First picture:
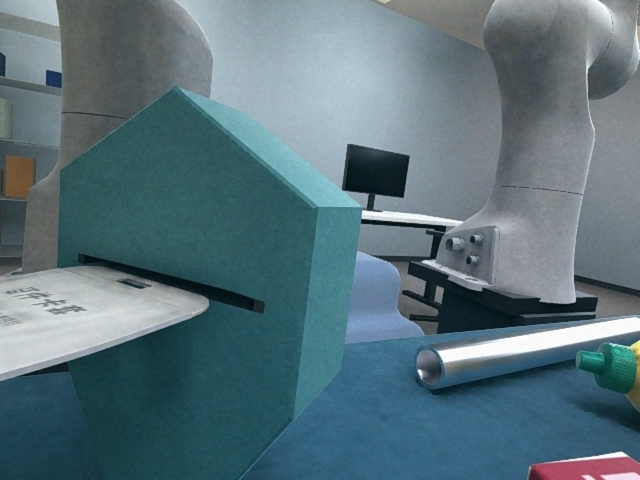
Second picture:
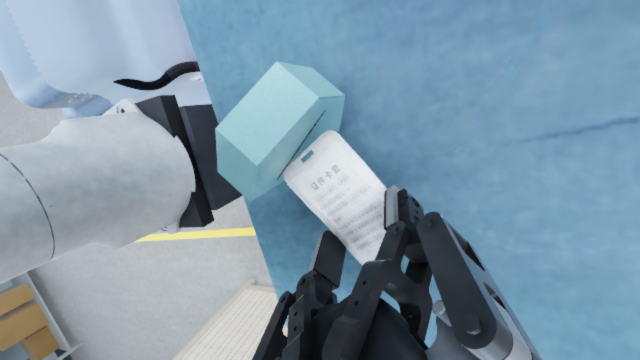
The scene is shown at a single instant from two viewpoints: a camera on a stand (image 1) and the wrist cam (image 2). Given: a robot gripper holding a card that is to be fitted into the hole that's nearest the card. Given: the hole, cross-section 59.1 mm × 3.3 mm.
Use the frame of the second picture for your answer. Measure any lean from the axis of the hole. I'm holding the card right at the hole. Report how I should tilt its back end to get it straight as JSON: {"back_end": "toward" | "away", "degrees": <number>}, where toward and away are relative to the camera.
{"back_end": "toward", "degrees": 8}
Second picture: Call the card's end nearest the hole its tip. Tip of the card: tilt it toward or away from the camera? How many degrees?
Away, 8°
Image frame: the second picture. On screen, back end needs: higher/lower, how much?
Higher, 6°
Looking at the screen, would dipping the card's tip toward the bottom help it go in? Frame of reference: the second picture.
Yes
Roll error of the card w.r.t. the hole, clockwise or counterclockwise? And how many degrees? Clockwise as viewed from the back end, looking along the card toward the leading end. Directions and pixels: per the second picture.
Counterclockwise, 4 deg
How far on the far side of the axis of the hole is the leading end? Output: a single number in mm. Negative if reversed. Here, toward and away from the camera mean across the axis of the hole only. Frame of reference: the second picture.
0
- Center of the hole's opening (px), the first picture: (159, 278)
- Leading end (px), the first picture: (148, 280)
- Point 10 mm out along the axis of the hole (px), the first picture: (127, 285)
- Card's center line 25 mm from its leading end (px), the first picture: (34, 307)
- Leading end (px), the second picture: (302, 152)
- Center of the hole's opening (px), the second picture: (298, 148)
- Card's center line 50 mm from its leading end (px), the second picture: (351, 205)
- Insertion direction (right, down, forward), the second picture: [-0.75, -0.66, 0.09]
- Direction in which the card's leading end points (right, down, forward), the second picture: [-0.67, -0.74, -0.06]
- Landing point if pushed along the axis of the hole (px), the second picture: (298, 148)
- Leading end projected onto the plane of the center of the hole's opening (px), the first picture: (160, 278)
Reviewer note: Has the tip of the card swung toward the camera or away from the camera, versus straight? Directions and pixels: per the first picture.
The tip has swung 11° toward the camera.
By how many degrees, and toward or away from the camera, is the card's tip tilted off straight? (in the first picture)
11 degrees, toward the camera.
